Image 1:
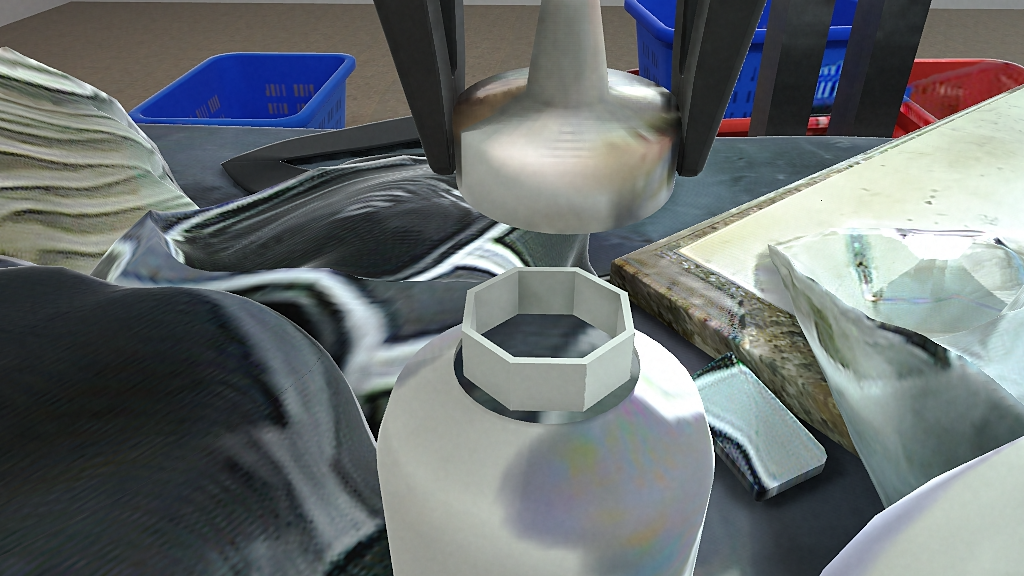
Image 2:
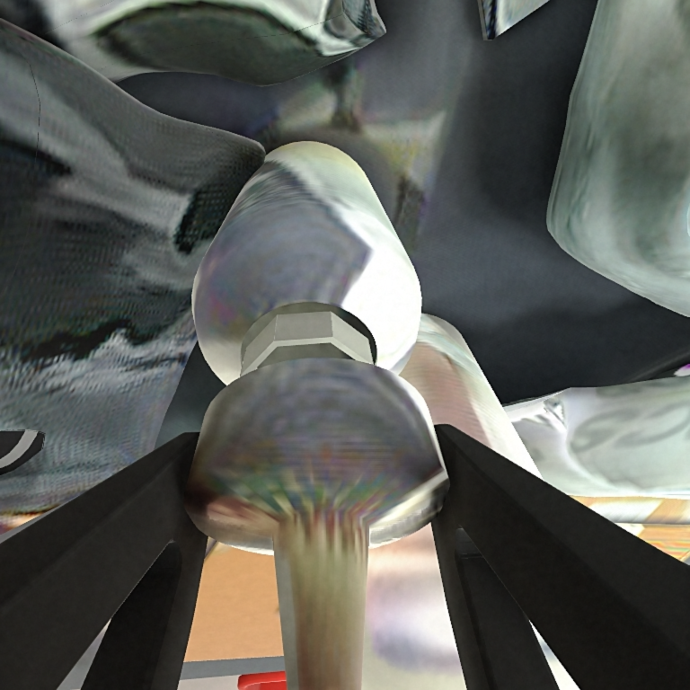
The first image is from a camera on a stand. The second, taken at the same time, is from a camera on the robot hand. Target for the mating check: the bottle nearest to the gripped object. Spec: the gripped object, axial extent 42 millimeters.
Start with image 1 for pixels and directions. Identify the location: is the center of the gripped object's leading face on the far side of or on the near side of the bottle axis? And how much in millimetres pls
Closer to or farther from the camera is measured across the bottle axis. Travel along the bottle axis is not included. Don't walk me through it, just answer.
far side, 9.9 mm

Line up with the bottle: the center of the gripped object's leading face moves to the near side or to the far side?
near side

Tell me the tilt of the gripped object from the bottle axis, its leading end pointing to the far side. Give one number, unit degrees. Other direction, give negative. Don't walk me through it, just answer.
5

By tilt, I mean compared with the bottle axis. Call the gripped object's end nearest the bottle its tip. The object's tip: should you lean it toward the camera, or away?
toward
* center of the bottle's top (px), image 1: (547, 309)
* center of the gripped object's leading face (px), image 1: (564, 177)
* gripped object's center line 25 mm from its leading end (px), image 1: (569, 31)
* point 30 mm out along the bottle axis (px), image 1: (550, 149)
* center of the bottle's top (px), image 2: (309, 390)
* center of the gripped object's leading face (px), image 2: (319, 433)
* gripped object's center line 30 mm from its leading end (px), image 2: (324, 667)
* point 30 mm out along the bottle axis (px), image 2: (308, 517)
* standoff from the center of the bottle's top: 20.9 mm
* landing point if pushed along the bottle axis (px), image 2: (317, 356)
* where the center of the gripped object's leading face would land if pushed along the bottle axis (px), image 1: (561, 280)

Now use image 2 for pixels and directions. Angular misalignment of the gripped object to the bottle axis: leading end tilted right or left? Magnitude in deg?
0°

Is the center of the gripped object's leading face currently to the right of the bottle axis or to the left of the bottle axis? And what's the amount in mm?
right, 1.8 mm

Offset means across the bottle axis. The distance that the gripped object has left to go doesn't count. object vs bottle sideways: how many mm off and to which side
1.8 mm, right
